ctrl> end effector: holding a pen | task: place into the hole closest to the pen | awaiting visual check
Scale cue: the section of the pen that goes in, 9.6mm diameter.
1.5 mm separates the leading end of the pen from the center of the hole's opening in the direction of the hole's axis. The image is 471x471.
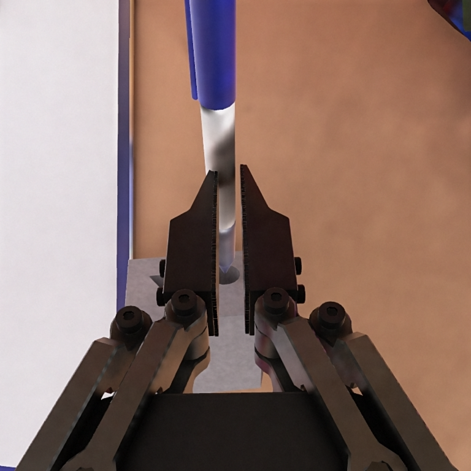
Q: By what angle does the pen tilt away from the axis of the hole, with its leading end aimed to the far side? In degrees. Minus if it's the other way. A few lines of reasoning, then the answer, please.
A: If it were straight, the pen would be seen about 51° from end-on
It's seen about 26° from end-on
Its back end leans 51 - 26 = 25° to the near side, so its leading end points to the far side
=> +25

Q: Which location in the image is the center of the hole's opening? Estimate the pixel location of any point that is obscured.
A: [224, 274]

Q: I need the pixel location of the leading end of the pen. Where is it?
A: [225, 272]

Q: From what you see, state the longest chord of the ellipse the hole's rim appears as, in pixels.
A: 31

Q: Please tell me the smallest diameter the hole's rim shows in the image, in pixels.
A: 19

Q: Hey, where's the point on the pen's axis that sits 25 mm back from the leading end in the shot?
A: [223, 246]

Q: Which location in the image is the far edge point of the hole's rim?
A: [224, 264]

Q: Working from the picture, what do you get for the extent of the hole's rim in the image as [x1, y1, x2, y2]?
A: [209, 265, 239, 284]

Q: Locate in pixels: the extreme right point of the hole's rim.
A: [240, 274]

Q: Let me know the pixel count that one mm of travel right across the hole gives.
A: 2.2

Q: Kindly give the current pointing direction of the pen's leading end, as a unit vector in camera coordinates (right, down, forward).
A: [0.00, 0.49, 0.87]

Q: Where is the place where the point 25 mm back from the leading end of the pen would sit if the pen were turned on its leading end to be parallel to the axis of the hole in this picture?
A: [223, 227]

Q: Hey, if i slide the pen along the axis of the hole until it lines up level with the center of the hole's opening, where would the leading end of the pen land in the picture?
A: [225, 274]
